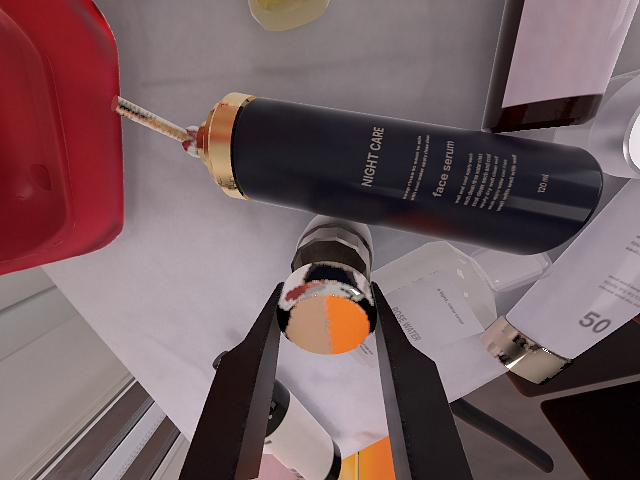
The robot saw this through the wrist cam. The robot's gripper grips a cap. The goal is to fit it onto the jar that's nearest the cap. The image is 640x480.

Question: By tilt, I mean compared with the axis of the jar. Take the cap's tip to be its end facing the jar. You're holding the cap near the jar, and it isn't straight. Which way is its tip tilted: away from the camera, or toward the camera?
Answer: toward
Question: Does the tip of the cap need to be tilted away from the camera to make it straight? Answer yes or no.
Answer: yes
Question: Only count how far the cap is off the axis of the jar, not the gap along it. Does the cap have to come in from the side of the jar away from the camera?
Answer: Yes
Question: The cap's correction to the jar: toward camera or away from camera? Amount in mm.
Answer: Toward camera, 9.9 mm.
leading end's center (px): (326, 299)
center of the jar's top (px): (329, 273)
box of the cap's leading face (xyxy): [282, 261, 372, 329]
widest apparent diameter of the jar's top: 81 px
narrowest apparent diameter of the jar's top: 67 px
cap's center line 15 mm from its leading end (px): (326, 327)
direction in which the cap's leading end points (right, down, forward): [0.05, -0.47, 0.88]
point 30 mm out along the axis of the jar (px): (317, 326)
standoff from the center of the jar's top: 5.1 mm
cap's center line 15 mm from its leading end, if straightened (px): (321, 325)
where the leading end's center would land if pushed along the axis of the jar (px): (328, 291)
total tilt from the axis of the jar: 8°
